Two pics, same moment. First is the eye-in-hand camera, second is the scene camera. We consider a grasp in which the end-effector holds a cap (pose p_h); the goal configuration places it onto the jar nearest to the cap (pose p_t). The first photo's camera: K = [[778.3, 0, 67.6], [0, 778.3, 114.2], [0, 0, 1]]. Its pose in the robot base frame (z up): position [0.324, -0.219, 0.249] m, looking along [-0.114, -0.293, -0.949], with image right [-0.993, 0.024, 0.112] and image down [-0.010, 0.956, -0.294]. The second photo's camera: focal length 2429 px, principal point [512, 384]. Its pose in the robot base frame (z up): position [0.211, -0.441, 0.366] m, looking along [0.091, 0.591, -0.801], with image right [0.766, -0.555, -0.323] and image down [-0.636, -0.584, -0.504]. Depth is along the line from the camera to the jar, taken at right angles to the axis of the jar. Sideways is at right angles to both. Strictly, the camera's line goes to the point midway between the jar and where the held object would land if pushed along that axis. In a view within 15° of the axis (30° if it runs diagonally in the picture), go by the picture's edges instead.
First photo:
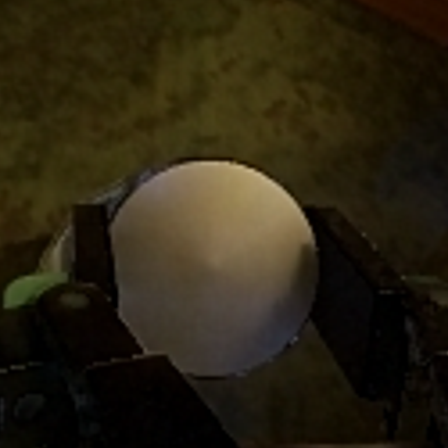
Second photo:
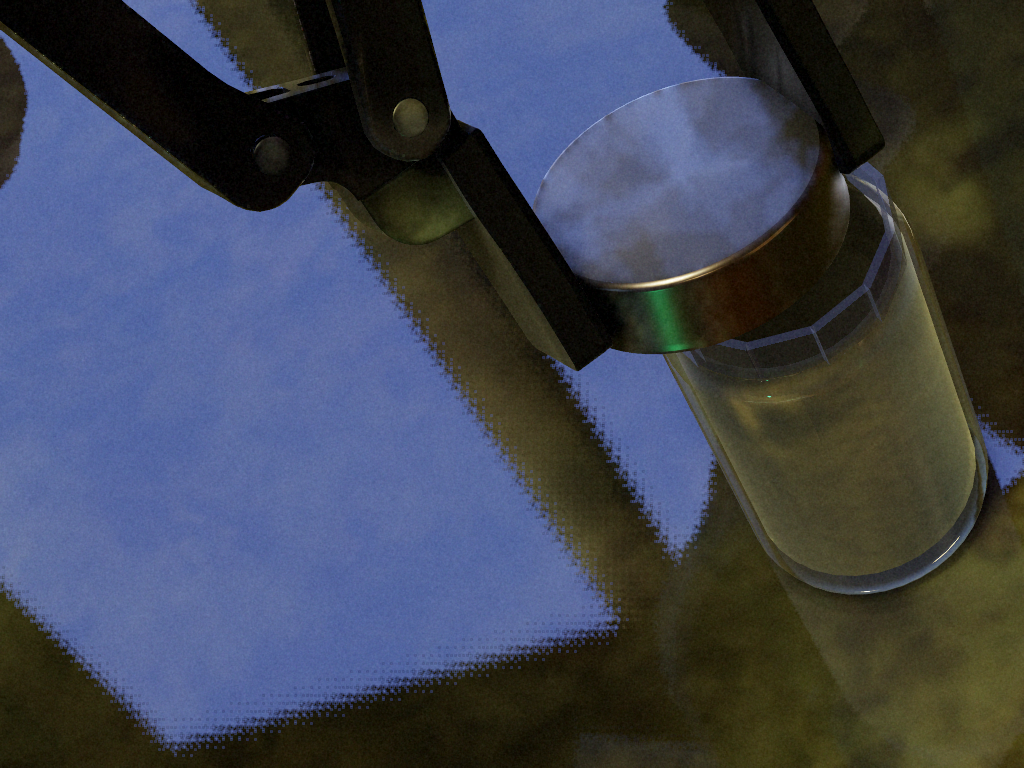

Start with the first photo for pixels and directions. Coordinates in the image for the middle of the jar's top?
[152, 259]

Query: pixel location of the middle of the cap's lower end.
[199, 261]

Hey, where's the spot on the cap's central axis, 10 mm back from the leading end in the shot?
[208, 265]

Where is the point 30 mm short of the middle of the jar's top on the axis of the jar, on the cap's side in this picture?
[187, 240]

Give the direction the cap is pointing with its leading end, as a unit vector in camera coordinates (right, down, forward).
[0.00, 0.09, 1.00]

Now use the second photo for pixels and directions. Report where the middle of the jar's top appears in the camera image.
[763, 236]

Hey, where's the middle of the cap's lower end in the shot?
[700, 242]

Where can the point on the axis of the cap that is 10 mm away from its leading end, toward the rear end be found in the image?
[680, 191]

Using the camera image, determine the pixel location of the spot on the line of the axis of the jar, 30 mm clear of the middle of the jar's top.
[710, 115]

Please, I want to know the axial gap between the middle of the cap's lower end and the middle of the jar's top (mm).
7 mm

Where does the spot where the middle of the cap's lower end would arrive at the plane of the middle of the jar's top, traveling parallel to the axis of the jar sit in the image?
[713, 268]

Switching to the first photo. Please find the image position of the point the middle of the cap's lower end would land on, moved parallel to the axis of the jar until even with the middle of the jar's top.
[191, 264]

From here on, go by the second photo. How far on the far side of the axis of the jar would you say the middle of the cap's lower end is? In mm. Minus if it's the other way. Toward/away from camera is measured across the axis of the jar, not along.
-2

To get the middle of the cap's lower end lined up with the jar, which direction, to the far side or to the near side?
far side

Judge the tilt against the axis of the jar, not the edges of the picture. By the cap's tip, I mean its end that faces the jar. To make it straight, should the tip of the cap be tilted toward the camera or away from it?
The tip should be tilted 13.3° away from the camera.

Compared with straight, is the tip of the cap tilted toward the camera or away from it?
The tip is tilted 13.3° toward the camera.

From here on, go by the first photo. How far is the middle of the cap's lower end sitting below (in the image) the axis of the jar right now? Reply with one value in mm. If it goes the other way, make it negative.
5

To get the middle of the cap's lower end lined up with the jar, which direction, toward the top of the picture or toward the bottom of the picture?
up
